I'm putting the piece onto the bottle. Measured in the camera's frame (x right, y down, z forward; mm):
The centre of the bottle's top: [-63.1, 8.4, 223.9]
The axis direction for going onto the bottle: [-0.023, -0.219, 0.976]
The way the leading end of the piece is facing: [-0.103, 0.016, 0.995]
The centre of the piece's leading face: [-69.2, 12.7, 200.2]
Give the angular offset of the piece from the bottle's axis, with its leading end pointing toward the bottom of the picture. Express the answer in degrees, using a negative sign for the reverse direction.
14

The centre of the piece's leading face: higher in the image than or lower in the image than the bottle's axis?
higher

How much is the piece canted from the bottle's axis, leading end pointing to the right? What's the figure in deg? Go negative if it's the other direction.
-5

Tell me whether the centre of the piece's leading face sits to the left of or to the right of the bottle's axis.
left
